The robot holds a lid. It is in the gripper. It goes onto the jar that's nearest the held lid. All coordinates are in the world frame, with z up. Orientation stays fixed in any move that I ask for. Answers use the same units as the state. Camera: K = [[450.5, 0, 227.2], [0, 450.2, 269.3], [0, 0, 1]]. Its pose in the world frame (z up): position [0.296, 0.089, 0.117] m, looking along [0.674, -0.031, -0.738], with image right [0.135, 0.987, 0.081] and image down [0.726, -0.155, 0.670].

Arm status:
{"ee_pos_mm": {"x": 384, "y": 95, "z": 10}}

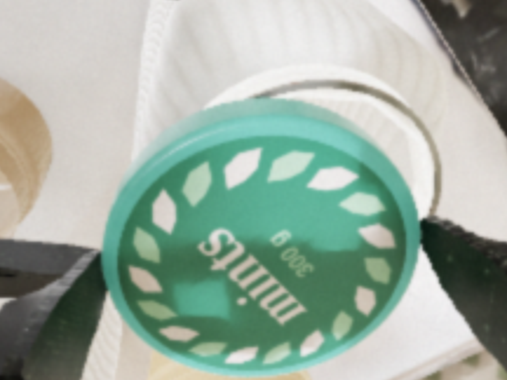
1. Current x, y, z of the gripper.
{"x": 384, "y": 95, "z": 10}
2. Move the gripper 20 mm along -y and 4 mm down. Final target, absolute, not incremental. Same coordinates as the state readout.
{"x": 384, "y": 75, "z": 6}
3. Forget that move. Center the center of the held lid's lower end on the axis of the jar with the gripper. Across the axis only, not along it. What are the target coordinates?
{"x": 383, "y": 110, "z": 10}
